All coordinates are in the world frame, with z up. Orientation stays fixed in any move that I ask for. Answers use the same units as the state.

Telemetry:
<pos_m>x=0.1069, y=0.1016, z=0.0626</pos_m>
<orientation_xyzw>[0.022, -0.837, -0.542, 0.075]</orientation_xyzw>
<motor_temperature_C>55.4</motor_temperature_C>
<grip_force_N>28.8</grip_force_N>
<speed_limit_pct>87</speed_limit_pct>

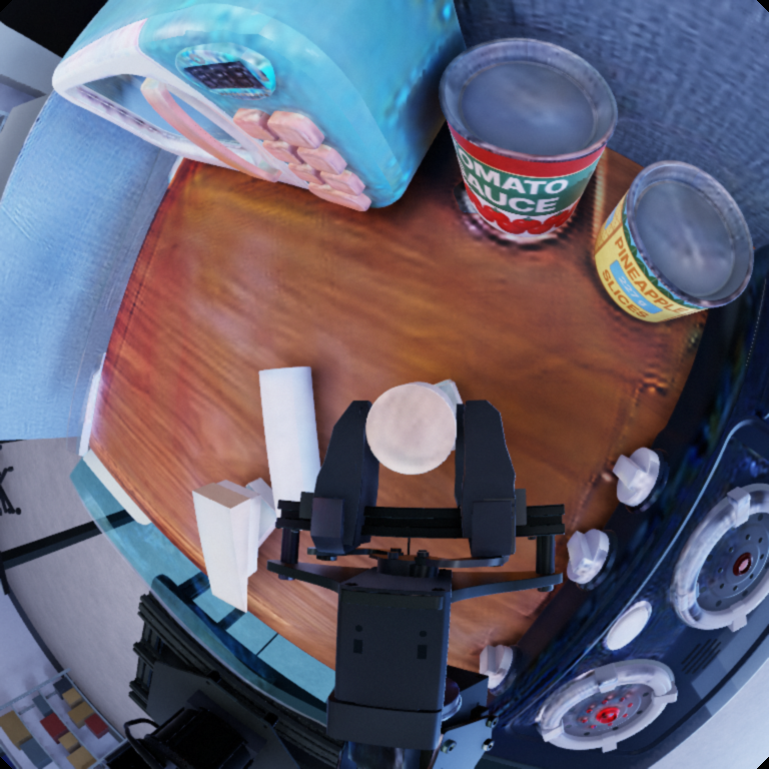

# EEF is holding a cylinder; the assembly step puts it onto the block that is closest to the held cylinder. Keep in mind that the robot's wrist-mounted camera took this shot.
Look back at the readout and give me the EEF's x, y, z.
x=0.1069, y=0.1016, z=0.0626
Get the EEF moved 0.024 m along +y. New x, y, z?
x=0.1069, y=0.1256, z=0.0626
